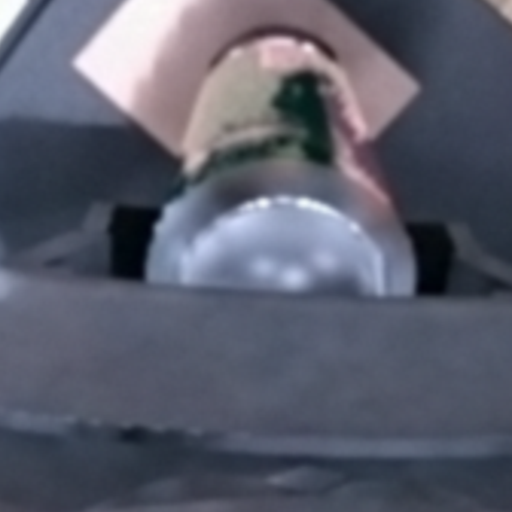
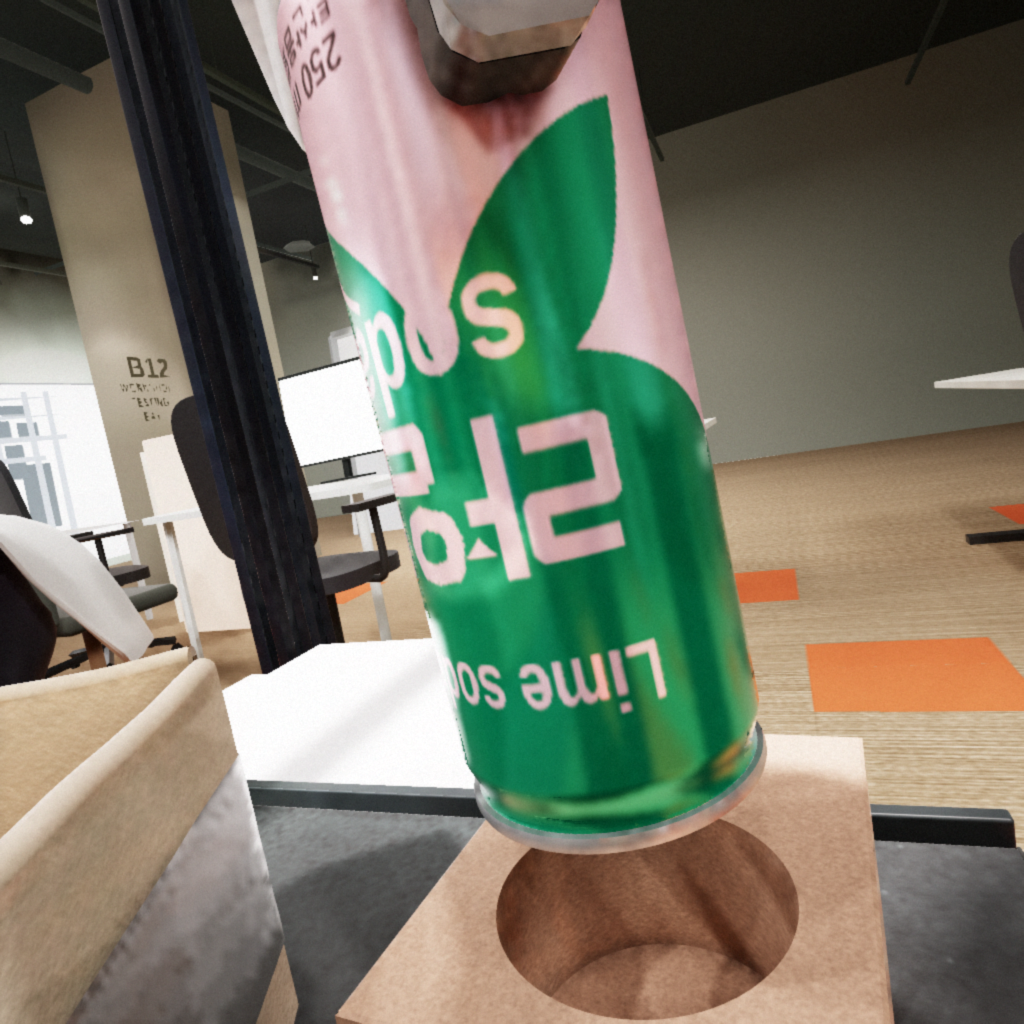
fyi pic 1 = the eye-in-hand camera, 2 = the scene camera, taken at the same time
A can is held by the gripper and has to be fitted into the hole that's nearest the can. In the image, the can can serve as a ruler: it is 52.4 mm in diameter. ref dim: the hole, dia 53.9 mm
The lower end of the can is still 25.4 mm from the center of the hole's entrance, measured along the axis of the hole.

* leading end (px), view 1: (275, 113)
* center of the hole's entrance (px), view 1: (276, 98)
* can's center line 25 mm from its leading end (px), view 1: (276, 134)
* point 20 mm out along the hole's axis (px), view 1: (277, 109)
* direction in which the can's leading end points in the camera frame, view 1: [-0.03, -0.18, 0.98]
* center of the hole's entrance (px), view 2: (640, 891)
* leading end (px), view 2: (616, 761)
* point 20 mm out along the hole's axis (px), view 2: (624, 790)
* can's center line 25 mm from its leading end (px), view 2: (586, 630)
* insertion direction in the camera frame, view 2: [0.17, 0.98, 0.12]
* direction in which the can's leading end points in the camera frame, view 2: [0.23, 0.97, 0.12]
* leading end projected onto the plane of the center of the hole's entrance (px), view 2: (637, 890)
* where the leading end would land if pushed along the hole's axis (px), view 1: (274, 99)
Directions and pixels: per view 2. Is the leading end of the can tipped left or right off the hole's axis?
right
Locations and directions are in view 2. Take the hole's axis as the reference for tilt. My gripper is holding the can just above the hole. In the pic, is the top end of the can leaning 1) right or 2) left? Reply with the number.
2
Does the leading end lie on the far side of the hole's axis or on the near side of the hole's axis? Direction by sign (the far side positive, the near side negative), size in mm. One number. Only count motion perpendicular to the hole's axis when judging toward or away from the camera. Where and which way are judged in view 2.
0.4
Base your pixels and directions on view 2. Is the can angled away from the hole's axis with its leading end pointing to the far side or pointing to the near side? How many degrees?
far side, 1°
